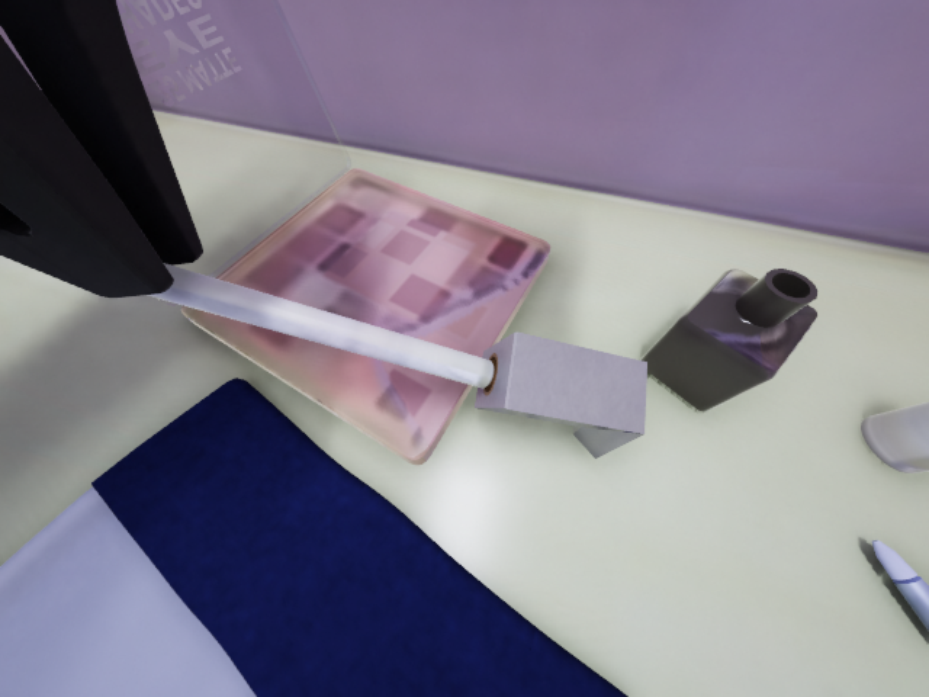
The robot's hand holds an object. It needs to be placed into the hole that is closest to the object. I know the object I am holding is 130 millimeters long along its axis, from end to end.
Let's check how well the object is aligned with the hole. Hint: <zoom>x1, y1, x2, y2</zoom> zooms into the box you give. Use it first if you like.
<zoom>380, 300, 530, 450</zoom>
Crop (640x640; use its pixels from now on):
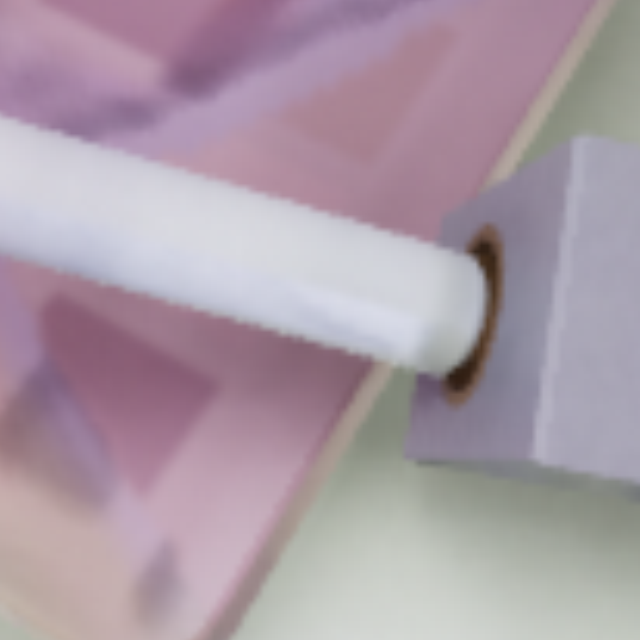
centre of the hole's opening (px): (470, 315)
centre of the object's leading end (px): (471, 320)
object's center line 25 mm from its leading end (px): (55, 200)
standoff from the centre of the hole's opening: 0.4 mm
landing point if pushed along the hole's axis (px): (477, 321)
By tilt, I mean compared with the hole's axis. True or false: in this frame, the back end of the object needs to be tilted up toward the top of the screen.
False
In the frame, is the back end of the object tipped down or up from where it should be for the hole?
up
